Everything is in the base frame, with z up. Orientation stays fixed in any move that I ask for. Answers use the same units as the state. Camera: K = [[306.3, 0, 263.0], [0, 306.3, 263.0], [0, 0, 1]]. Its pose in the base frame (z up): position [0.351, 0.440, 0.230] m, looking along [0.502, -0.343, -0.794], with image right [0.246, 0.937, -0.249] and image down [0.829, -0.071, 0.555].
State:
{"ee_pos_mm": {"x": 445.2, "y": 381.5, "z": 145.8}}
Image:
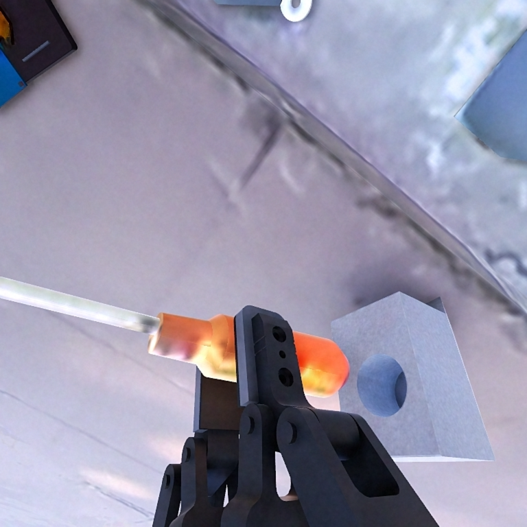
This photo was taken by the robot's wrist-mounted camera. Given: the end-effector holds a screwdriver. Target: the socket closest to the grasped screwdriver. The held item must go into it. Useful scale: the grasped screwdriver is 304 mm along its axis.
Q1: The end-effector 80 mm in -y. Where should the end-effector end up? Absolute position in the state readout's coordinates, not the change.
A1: {"x": 445.2, "y": 301.5, "z": 145.8}
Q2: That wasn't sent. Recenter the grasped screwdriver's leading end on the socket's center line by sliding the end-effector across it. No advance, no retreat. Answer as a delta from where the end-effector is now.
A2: {"x": -3.4, "y": 8.4, "z": 6.4}
